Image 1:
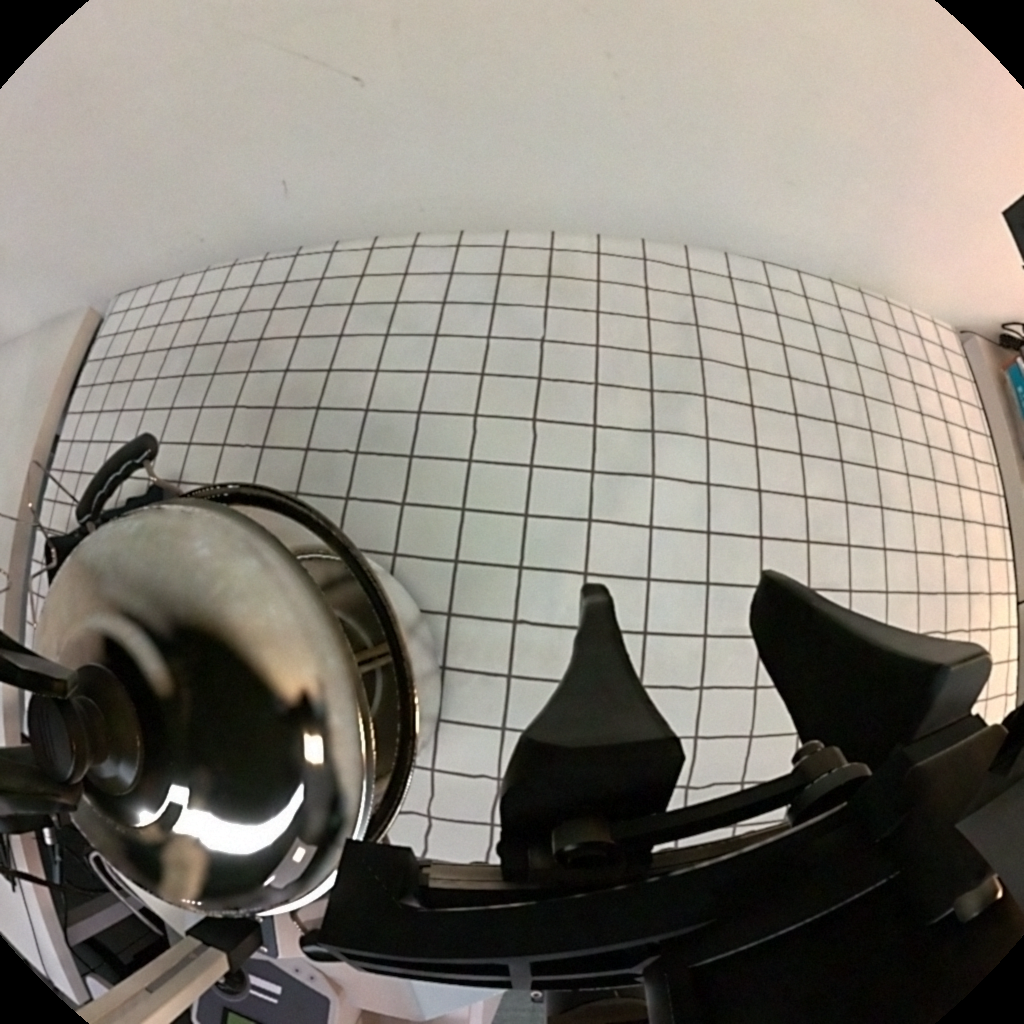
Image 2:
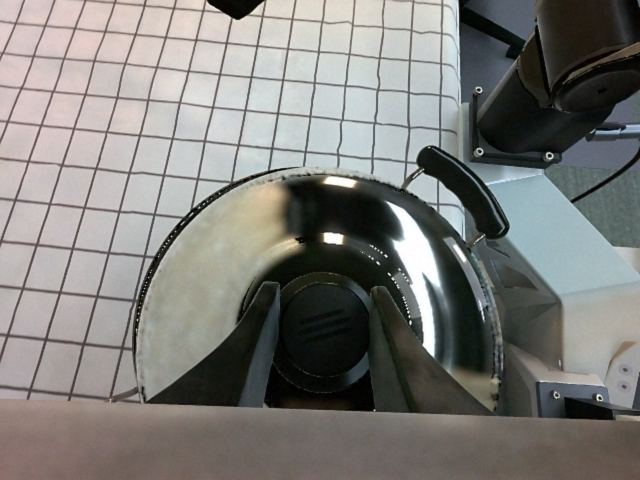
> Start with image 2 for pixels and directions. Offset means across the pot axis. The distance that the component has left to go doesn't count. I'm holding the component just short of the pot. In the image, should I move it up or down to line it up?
up

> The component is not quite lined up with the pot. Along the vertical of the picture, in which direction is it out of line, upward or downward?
Downward

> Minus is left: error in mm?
12 mm

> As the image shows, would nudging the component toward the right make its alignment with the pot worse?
Yes
